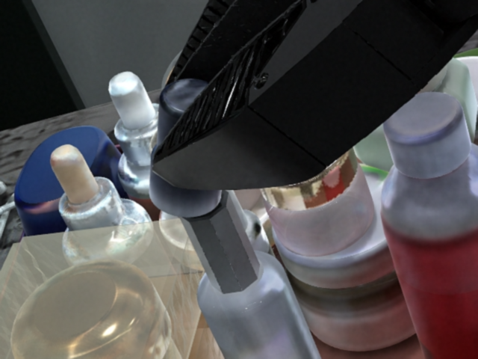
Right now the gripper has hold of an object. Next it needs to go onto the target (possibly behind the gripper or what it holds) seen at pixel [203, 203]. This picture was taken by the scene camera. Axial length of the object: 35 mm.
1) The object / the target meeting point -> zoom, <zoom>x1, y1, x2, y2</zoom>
<zoom>30, 60, 260, 290</zoom>
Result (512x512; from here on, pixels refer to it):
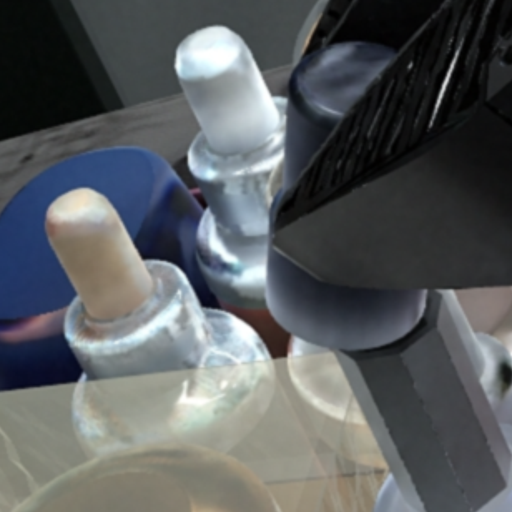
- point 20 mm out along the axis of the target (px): (334, 206)
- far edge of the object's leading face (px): (327, 245)
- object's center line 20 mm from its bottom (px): (354, 176)
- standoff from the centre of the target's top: 8.2 mm
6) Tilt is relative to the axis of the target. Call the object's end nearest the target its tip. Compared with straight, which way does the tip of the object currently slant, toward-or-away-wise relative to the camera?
Away from the camera
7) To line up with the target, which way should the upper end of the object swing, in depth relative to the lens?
Away from the lens
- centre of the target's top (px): (386, 319)
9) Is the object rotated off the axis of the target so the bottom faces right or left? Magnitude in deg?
22° left
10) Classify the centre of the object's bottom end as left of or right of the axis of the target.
left
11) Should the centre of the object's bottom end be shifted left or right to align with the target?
right
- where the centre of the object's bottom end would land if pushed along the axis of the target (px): (366, 341)
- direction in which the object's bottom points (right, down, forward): [-0.09, 0.76, 0.64]
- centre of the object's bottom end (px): (345, 296)
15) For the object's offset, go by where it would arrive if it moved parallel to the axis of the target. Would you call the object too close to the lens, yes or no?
Yes
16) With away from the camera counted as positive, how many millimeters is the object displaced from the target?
-2.8 mm
